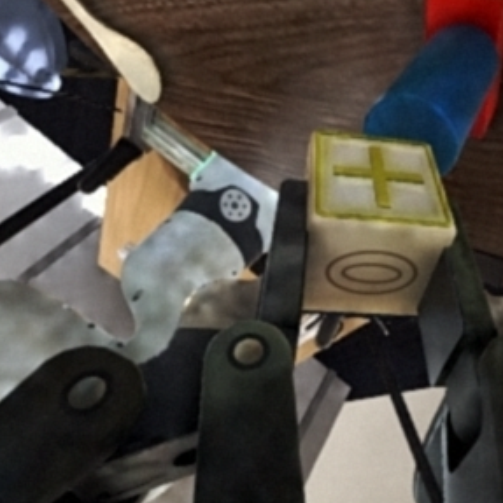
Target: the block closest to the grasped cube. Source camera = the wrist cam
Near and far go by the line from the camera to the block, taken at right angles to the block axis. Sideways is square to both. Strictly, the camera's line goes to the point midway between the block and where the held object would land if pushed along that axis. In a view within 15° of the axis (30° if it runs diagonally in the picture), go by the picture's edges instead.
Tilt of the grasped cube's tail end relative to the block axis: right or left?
right
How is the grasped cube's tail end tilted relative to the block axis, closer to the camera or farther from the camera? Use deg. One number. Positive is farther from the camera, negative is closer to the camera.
-13.2
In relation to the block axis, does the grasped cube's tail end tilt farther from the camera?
no
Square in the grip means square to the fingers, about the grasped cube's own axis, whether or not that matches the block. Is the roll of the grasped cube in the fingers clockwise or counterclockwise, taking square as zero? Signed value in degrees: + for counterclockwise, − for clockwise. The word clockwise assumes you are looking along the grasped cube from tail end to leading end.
-0.3
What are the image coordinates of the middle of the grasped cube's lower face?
(361, 182)
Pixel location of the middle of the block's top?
(407, 143)
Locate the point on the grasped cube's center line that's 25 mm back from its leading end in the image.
(366, 254)
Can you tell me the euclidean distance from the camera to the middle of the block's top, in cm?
12.9 cm
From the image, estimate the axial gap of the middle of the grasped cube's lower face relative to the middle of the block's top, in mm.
21.5 mm
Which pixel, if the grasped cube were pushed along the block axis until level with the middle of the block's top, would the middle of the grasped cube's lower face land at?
(391, 139)
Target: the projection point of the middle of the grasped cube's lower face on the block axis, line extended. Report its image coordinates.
(379, 187)
